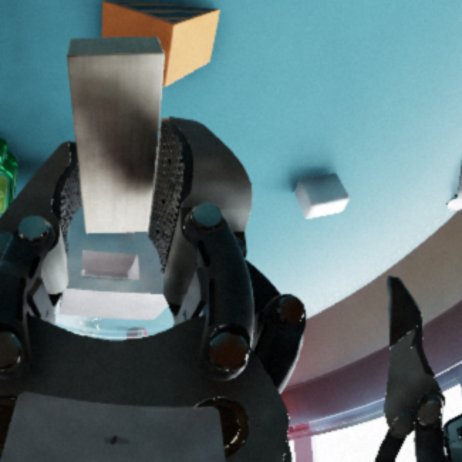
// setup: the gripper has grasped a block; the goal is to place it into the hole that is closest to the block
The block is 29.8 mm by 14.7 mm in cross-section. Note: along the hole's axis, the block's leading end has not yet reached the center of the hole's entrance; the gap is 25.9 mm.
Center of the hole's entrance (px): (110, 265)
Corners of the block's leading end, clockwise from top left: (86, 210), (144, 208), (147, 231), (85, 233)
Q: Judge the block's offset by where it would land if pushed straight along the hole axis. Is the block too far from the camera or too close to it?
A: Too far from the camera, by 10 mm.
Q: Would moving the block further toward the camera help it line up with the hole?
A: Yes
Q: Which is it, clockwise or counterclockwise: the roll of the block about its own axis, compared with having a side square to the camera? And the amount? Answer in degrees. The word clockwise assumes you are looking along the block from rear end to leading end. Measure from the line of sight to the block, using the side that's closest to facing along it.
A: 2° counterclockwise
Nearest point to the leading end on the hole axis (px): (121, 240)
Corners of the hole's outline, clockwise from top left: (82, 249), (137, 254), (139, 279), (81, 275)
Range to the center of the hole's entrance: 18.2 cm
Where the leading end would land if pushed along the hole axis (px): (106, 247)
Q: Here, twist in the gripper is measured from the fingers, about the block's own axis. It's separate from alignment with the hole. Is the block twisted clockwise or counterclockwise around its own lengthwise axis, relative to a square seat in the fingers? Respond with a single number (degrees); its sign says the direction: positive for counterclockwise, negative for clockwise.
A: 2
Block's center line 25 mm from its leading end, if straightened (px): (127, 188)
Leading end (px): (116, 220)
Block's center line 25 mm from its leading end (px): (116, 186)
